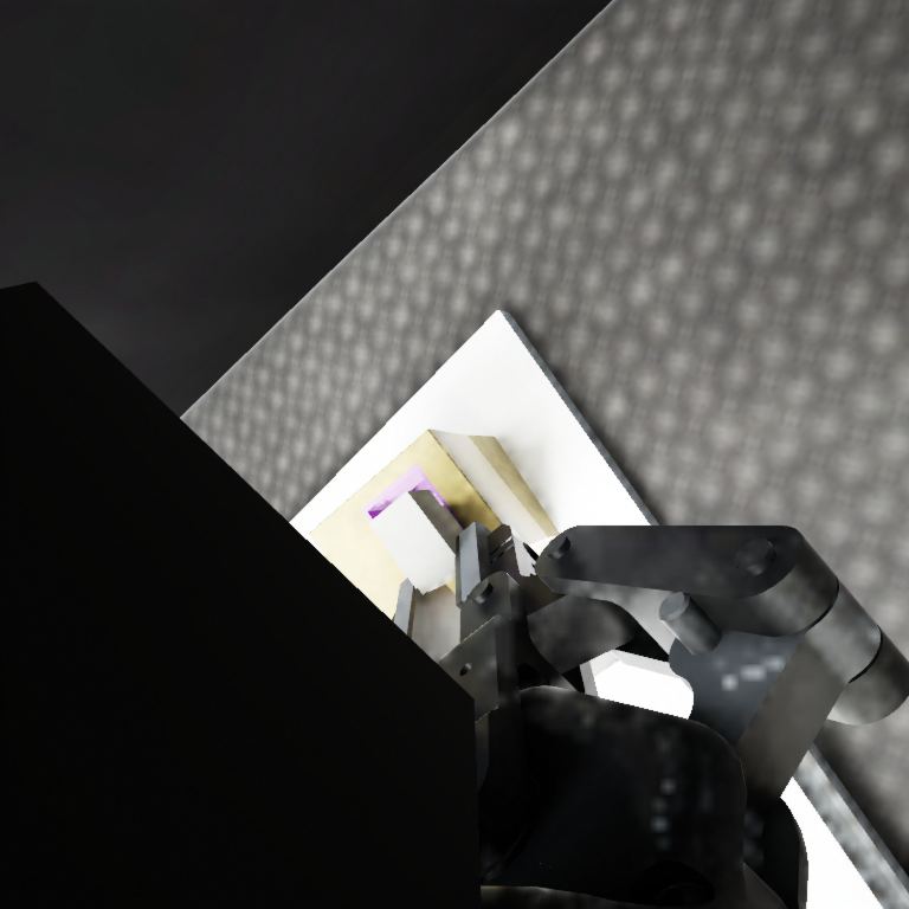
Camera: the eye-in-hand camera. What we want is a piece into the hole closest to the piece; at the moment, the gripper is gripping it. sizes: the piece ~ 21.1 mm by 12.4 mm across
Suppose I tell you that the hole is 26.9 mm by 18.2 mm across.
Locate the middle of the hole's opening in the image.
(421, 530)
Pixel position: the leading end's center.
(447, 534)
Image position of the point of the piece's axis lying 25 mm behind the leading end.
(415, 542)
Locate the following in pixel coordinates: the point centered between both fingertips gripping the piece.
(467, 590)
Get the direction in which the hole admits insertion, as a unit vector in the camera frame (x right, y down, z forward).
[0.29, 0.02, 0.96]
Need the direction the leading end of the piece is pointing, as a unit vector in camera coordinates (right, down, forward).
[0.29, 0.01, 0.96]
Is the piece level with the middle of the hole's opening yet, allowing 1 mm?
Yes
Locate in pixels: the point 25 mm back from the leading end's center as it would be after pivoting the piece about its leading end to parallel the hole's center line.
(415, 541)
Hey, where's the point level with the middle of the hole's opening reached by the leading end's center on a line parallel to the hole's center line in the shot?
(448, 533)
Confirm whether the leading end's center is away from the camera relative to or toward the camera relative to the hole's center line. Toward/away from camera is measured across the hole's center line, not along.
Toward
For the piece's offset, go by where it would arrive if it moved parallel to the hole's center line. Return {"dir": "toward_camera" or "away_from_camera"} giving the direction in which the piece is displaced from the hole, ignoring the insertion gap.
{"dir": "toward_camera"}
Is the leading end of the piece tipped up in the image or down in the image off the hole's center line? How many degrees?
Up, 0.7°
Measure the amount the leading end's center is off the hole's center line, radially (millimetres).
7.5 mm
